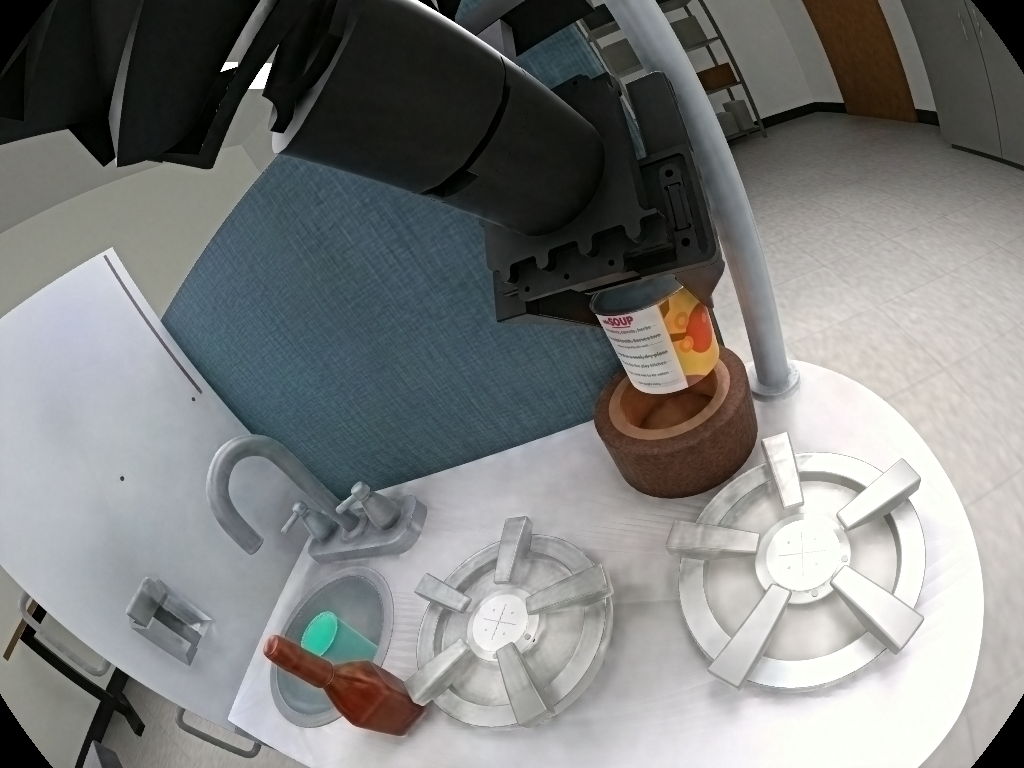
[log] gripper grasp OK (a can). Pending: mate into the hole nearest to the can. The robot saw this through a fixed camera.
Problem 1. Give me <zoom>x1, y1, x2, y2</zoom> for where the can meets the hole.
<zoom>550, 230, 810, 490</zoom>
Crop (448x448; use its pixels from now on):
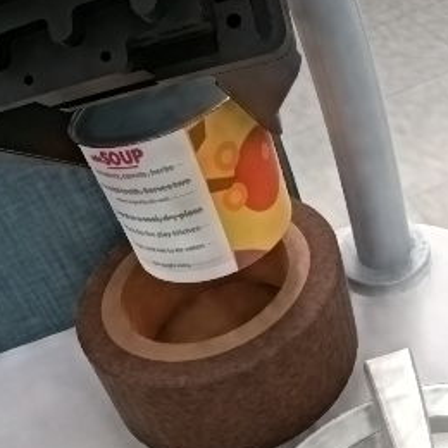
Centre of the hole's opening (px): (202, 277)
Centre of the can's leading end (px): (213, 226)
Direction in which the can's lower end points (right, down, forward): [0.50, 0.75, 0.43]
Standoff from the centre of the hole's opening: 16 mm
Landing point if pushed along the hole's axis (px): (225, 259)
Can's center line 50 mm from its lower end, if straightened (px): (164, 107)

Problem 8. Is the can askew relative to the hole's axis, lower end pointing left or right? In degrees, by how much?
0°

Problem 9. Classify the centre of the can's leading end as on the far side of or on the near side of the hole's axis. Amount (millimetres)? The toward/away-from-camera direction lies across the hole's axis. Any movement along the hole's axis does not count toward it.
Far side, 4 mm

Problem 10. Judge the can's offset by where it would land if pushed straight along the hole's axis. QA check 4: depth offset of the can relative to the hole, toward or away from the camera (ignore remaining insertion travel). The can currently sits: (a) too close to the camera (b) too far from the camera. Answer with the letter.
b

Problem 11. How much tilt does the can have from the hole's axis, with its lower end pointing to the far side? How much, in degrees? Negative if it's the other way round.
-1

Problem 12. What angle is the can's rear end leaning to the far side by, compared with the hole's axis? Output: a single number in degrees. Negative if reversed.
1
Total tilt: 1°
